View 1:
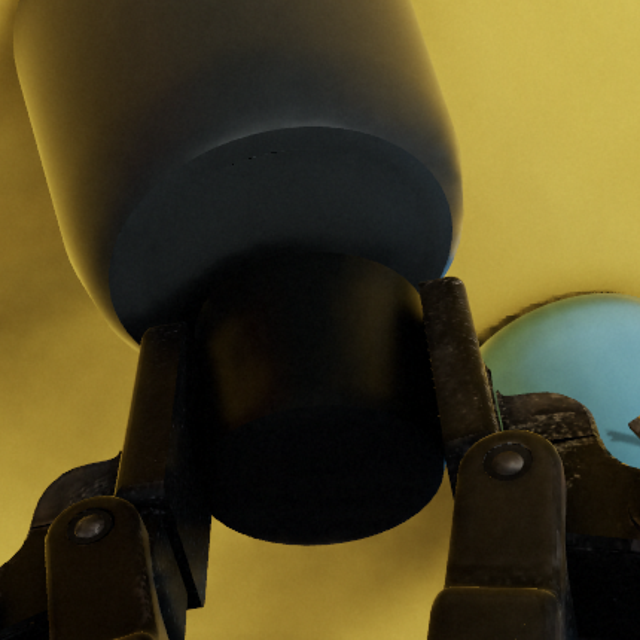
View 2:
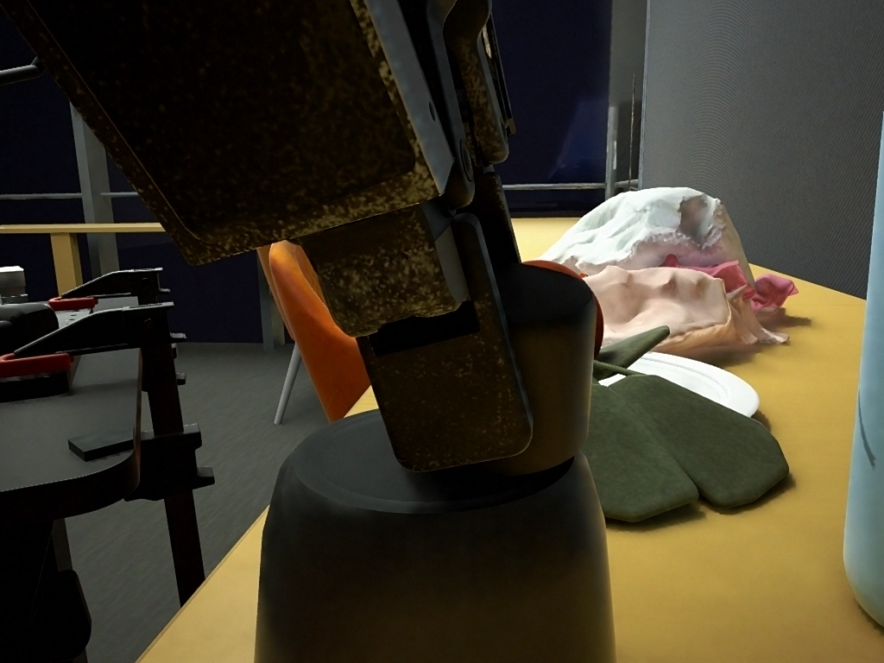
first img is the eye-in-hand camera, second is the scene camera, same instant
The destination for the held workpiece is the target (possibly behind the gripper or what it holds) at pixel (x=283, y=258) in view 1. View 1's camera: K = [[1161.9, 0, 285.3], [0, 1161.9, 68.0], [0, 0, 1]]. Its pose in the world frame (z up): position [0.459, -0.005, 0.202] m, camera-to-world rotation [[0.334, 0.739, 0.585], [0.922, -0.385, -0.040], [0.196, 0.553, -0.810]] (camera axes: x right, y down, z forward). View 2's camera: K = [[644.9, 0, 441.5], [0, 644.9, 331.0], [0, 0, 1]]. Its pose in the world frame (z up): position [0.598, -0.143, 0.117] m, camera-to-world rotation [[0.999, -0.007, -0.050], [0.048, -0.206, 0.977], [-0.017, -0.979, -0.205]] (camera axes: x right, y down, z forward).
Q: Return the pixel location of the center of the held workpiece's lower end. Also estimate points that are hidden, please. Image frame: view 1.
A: [311, 330]

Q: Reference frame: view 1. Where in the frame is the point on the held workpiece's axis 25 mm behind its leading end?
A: [322, 469]

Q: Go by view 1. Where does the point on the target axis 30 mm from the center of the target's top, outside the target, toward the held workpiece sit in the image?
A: [324, 405]

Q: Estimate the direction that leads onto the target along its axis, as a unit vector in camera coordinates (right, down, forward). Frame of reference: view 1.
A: [-0.20, -0.55, 0.81]

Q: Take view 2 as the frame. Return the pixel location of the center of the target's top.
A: [433, 450]

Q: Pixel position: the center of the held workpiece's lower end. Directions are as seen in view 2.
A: [490, 421]

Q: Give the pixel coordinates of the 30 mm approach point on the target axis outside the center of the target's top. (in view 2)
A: [429, 300]

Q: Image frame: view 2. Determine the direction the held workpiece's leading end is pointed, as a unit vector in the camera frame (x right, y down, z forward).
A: [0.00, 0.93, 0.36]

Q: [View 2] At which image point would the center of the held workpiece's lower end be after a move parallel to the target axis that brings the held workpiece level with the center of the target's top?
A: [490, 452]

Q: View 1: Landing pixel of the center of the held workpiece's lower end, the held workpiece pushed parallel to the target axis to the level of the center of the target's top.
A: [303, 302]

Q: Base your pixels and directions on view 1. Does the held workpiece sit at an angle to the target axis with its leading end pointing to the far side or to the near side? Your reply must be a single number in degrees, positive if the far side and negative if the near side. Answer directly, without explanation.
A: -3

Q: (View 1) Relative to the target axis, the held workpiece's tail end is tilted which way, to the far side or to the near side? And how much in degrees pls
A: Far side, 3°

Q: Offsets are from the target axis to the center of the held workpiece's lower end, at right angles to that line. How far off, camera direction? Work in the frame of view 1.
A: 11.2 mm too far from the camera.

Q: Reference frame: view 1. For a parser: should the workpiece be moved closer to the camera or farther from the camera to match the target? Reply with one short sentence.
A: It should be moved closer to the camera.

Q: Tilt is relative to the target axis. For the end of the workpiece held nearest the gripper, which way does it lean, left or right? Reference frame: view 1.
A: left
